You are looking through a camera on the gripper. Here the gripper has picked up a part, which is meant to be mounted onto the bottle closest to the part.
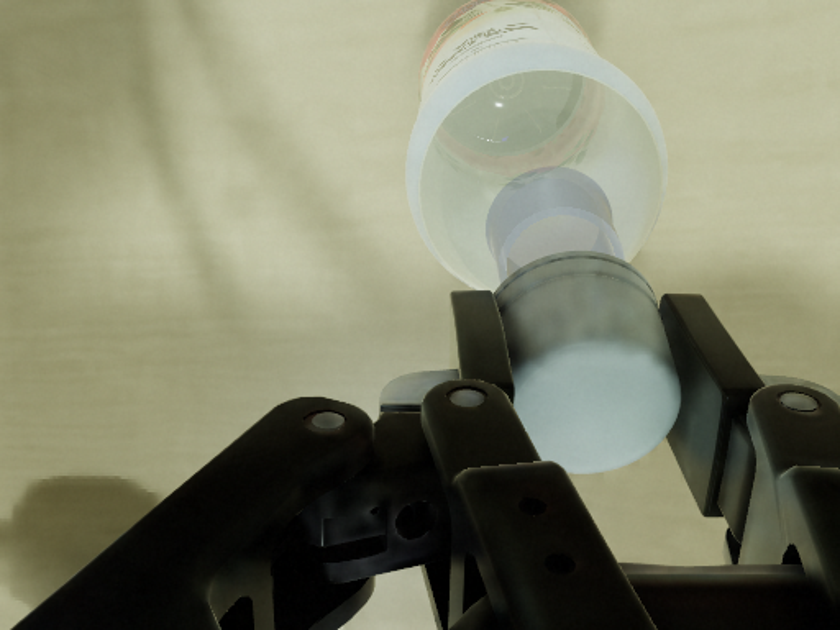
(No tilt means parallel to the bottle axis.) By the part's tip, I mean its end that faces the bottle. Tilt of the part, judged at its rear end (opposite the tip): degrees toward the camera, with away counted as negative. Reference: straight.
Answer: -11°
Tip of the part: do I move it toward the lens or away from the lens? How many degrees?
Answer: Away from the lens, 11°
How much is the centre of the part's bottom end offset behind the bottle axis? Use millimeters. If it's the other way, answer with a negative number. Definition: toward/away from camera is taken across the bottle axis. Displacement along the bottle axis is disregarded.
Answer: 2.9
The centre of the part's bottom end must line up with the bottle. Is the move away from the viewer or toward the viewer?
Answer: toward
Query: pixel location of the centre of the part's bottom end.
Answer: [568, 322]
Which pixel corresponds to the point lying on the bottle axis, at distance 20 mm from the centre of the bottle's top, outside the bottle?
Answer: [573, 308]
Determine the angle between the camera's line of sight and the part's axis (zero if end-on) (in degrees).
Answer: 37
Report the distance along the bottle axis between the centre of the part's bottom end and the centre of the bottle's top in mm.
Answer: 18.6 mm
